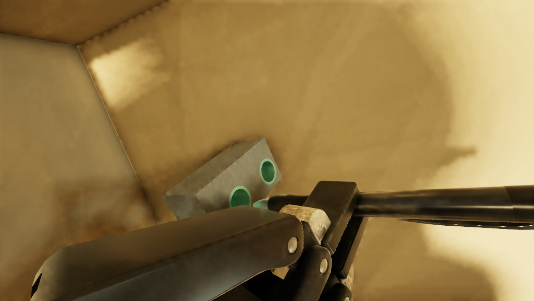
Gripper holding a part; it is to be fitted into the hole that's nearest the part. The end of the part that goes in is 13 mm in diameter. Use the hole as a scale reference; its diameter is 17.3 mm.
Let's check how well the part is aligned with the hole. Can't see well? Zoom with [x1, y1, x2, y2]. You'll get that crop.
[230, 160, 330, 260]
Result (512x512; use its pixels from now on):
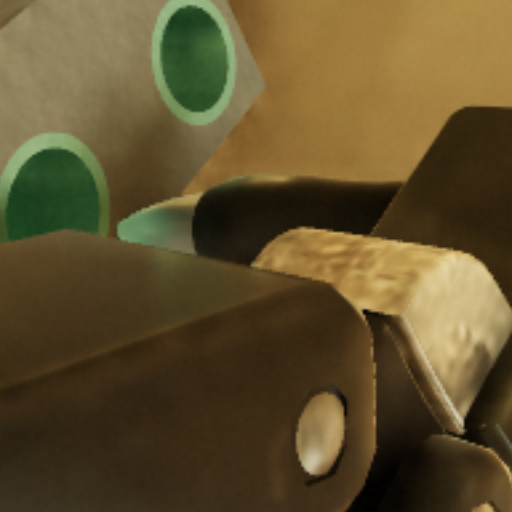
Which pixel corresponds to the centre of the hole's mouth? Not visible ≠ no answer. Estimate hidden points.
(55, 212)
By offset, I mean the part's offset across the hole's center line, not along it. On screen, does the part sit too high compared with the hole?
No
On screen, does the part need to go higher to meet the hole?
Yes
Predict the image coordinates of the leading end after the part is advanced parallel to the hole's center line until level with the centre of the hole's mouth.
(91, 230)
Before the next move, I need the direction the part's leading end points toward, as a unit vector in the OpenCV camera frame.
[-0.77, 0.17, 0.62]
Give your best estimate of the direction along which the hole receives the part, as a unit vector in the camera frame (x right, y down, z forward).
[-0.77, 0.15, 0.62]
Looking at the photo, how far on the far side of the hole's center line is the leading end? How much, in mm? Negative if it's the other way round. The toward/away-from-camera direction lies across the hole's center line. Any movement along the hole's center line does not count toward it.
7
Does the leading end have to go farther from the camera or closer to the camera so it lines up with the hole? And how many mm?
Closer, 7 mm
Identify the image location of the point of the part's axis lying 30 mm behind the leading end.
(305, 229)
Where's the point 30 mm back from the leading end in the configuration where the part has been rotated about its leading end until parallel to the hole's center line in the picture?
(305, 232)
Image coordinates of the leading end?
(122, 230)
